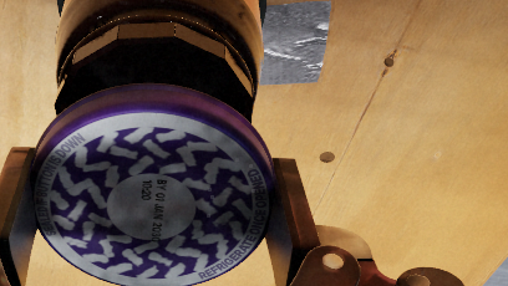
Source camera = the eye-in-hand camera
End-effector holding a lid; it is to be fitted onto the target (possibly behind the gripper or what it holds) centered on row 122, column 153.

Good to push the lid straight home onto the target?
Not yet. Swing the lid's tail end 4.3° away from the camera, pivoting on its leading end. Move the lid 1.0 mm left and 2.4 mm towards the camera. Then slide it straight on.
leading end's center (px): (152, 187)
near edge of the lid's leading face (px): (160, 81)
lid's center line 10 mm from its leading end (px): (151, 211)
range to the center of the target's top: 19.5 cm
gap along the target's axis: 25.5 mm
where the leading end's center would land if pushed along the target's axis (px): (156, 129)
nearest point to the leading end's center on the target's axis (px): (149, 180)
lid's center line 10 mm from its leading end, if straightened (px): (150, 213)
